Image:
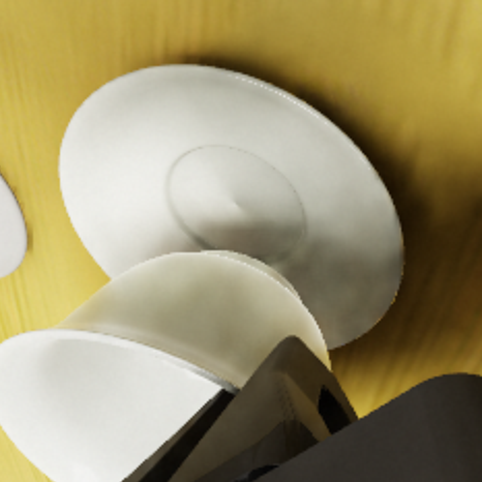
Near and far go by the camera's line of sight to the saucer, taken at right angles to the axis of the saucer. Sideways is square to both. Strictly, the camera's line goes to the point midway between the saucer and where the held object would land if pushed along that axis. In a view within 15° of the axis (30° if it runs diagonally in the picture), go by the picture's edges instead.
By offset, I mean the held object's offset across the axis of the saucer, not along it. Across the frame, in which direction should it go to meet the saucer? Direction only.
left

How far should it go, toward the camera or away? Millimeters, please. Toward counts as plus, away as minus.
+13.6 mm

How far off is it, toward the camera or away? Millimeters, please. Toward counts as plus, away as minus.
-13.6 mm
